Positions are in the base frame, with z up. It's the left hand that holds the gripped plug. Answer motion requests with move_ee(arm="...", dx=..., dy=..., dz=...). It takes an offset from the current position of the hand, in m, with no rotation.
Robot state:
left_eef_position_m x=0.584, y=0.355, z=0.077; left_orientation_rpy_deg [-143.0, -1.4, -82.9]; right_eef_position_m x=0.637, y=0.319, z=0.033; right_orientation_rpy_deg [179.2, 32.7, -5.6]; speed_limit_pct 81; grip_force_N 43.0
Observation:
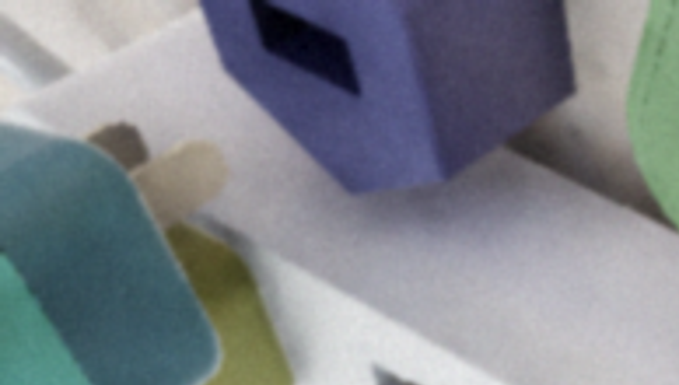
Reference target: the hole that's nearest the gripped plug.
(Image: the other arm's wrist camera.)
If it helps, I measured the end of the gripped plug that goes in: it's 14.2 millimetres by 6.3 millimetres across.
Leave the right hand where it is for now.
move_ee(arm="right", dx=0.000, dy=0.000, dz=0.000)
